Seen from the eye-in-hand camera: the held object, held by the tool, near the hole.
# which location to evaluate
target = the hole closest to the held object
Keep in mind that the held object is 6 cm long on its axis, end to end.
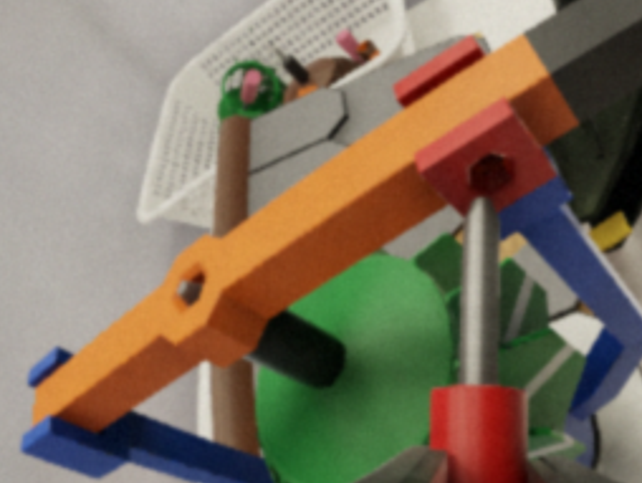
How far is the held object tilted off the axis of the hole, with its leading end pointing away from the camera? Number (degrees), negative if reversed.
-13.4
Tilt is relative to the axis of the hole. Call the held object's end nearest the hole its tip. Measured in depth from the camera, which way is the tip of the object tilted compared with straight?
Toward the camera
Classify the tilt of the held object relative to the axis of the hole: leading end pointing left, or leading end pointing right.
Right
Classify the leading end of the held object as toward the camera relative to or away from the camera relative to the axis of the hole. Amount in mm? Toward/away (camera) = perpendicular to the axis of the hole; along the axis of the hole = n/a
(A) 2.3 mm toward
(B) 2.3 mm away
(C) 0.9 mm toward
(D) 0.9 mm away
B
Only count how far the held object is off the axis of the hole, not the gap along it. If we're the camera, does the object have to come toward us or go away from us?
toward us
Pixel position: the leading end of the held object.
(482, 200)
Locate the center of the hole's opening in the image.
(490, 174)
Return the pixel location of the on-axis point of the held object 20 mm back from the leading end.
(479, 316)
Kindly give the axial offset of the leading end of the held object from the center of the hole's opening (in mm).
2.6
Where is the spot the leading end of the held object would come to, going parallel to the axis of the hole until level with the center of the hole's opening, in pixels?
(478, 190)
